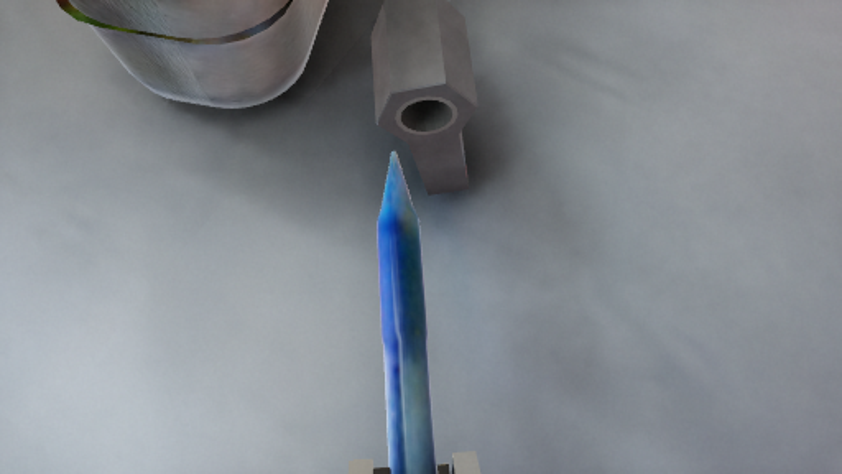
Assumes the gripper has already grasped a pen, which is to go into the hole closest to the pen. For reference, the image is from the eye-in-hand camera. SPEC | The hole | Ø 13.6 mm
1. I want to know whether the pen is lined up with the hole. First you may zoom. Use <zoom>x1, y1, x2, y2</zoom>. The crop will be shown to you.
<zoom>210, 0, 590, 380</zoom>
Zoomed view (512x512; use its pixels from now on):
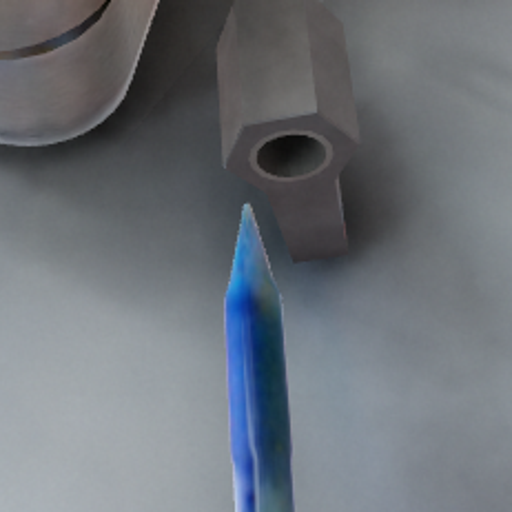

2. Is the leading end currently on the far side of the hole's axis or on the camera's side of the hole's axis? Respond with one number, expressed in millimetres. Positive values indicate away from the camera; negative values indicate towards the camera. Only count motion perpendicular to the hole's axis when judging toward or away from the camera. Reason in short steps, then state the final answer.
Leading end at (247, 205), hole at (291, 156)
Gap along the axis ≈ 18.0 mm
Pushed straight in, it lands at (241, 121)
Its miss has a component of 39.0 px towards the camera
Scale that way ≈ 3.3 px/mm
Offset = 39.0 / 3.3 = 11.8 mm
So: -11.8

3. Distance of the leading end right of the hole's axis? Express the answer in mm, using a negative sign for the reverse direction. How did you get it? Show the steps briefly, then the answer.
Leading end at (247, 205), hole at (291, 156)
Gap along the axis ≈ 18.0 mm
Pushed straight in, it lands at (241, 121)
Its miss has a component of 46.8 px left
Scale that way ≈ 5.27 px/mm
Offset = 46.8 / 5.27 = 8.9 mm
So: -8.9
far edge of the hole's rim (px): (292, 177)
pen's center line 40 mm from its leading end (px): (262, 427)
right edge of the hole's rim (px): (326, 153)
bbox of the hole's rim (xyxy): [255, 134, 326, 177]
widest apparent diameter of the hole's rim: 71 px
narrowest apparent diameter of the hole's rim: 42 px
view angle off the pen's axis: 57°
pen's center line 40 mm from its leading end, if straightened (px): (263, 426)
